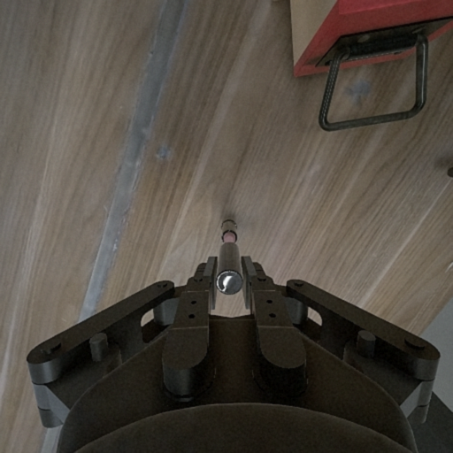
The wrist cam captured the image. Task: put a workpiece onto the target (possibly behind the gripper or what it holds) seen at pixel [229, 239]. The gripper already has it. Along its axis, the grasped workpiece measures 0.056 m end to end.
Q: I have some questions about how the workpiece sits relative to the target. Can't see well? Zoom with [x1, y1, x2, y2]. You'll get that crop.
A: [190, 200, 290, 300]
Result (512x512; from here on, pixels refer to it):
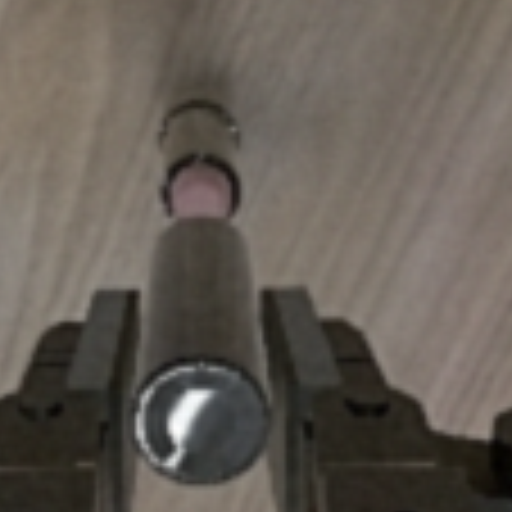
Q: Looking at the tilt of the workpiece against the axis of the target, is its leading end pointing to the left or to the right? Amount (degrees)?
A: 0.6 deg right
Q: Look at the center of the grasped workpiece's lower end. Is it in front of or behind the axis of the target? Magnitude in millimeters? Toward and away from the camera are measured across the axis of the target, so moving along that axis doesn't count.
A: 7.1 mm behind
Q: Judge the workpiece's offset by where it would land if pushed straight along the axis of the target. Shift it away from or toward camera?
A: Toward
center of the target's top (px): (201, 204)
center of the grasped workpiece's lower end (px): (201, 264)
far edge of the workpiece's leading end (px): (203, 313)
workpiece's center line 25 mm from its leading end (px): (201, 322)
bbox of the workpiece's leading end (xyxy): [149, 215, 253, 313]
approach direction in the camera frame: [0.00, -0.25, 0.97]
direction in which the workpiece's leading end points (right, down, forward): [0.02, -0.24, 0.97]
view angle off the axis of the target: 18.2 deg
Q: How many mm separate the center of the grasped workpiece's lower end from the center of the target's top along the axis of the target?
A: Hard to tell from this far: roughly 0 to 17 mm. A closer look would settle it.
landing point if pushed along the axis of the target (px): (201, 239)
